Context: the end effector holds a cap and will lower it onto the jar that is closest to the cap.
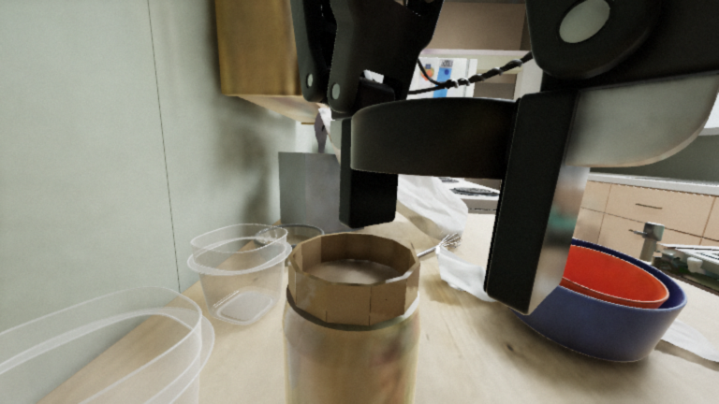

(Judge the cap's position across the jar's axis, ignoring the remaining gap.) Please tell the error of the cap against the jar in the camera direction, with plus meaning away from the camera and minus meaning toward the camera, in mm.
-4 mm
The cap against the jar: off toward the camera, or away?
toward the camera
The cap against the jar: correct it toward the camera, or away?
away
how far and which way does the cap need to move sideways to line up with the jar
23 mm left
